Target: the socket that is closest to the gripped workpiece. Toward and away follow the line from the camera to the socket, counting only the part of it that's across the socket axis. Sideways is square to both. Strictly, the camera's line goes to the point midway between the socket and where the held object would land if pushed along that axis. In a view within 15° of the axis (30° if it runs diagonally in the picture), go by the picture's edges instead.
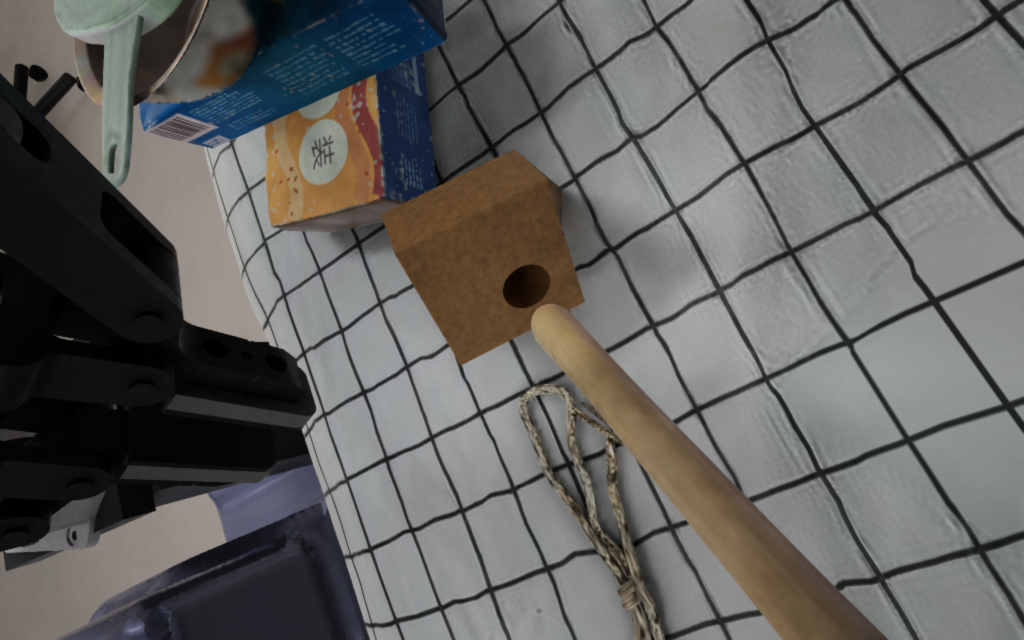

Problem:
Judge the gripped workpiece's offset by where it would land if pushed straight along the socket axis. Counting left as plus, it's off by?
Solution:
1 mm
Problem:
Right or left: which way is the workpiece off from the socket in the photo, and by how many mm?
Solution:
Left, 1 mm
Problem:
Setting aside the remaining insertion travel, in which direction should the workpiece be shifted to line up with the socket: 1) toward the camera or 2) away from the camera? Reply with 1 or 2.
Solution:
2
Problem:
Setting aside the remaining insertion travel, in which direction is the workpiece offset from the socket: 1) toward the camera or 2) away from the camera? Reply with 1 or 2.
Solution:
1
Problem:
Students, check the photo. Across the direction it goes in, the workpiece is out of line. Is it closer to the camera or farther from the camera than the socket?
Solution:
Closer
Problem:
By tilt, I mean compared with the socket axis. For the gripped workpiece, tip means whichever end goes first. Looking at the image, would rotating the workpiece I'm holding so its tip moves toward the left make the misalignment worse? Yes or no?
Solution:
Yes
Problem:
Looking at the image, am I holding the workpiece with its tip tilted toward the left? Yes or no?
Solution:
Yes
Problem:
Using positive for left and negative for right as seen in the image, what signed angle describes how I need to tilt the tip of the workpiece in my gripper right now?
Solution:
-5°
